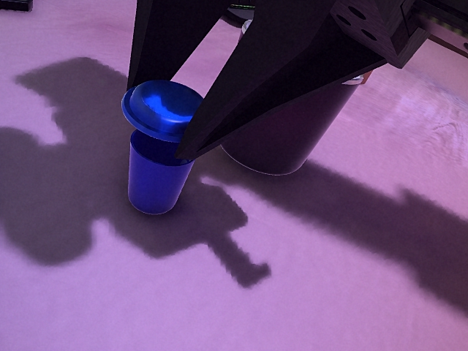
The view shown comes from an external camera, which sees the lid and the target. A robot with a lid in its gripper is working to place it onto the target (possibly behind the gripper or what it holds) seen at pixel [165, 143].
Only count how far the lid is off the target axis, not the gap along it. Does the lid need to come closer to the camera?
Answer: No.
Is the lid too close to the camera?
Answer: Yes.
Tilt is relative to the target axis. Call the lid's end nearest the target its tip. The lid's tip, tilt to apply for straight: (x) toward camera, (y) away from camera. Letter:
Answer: x
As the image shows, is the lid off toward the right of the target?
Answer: No
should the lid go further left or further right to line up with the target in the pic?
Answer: further right
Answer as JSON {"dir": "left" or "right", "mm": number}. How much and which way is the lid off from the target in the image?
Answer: {"dir": "left", "mm": 1.3}
